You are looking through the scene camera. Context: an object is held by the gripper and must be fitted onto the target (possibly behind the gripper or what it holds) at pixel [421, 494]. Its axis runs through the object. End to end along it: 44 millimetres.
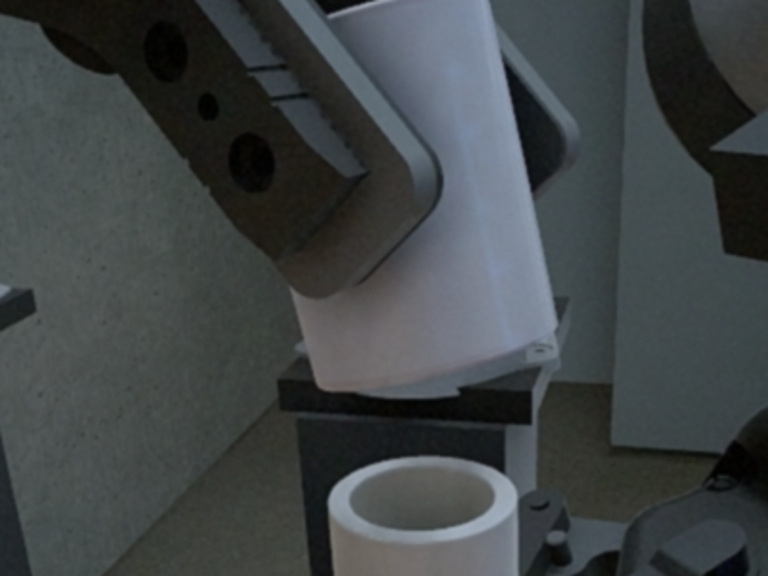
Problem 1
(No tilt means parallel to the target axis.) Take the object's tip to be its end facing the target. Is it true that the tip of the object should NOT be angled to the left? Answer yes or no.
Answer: no
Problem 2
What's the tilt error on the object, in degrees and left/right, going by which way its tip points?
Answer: 11° right
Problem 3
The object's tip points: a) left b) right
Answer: b
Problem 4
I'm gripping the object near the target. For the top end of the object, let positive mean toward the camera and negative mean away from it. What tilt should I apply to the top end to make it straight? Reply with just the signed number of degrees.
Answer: 11
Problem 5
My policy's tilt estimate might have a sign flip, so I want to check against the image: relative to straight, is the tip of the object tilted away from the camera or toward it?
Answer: The tip is tilted toward the camera.
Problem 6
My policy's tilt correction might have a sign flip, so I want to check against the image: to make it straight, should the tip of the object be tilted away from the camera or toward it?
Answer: The tip should be tilted away from the camera.
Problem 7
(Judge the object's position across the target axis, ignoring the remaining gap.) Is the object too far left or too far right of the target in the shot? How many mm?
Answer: Right, 2.6 mm
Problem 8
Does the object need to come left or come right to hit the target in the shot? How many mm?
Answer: Left, 2.6 mm
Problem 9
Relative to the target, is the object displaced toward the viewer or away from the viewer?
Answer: Away from the viewer
